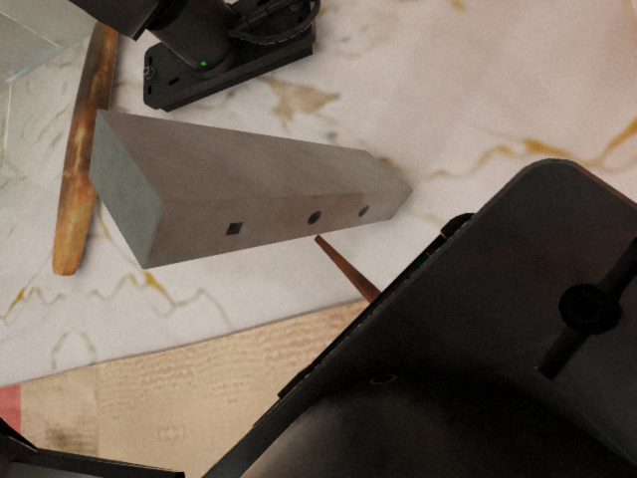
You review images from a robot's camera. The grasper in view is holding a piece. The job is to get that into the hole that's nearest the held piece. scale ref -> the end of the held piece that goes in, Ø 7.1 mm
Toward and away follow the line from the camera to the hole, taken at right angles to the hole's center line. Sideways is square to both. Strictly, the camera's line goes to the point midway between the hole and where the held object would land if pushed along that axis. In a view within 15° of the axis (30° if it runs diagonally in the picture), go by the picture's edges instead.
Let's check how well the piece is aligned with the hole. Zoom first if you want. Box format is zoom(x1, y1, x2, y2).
zoom(270, 150, 380, 260)
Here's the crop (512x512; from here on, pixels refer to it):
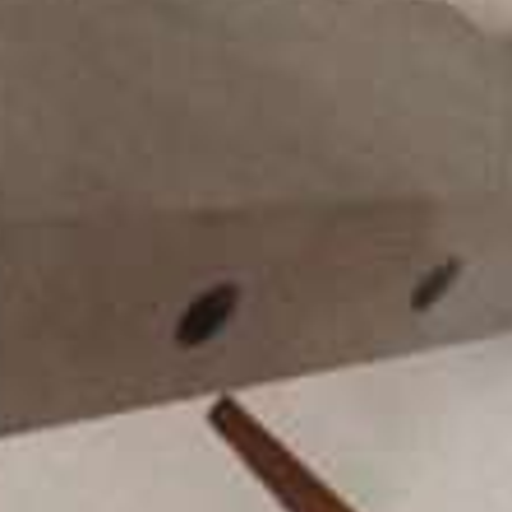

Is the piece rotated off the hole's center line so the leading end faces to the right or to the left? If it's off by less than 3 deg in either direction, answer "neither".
neither

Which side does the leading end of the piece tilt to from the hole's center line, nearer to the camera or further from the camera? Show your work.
Leading end at [214, 403]
10 mm back along its center line: [283, 476]
If it were straight, that would be at [279, 474]
The difference has a component of 5.9 px further from the camera
At about 3.44 px/mm, that's 5.9 / 3.44 = 1.7 mm
Its back end leans asin(1.7 / 10) = 10° that way, so its leading end points nearer to the camera
Answer: Nearer

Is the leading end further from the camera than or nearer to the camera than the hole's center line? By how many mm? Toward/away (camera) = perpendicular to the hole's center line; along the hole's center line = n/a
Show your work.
Leading end at [214, 403], hole at [207, 315]
Gap along the axis ≈ 9.6 mm
Pushed straight in, it lands at [154, 339]
Its miss has a component of 19.3 px nearer to the camera
Scale that way ≈ 4.31 px/mm
Offset = 19.3 / 4.31 = 4.5 mm
Answer: 4.5 mm nearer

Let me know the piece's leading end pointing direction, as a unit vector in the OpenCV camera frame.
[-0.68, -0.70, 0.22]

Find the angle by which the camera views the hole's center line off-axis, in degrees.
64

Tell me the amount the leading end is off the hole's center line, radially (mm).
7.2
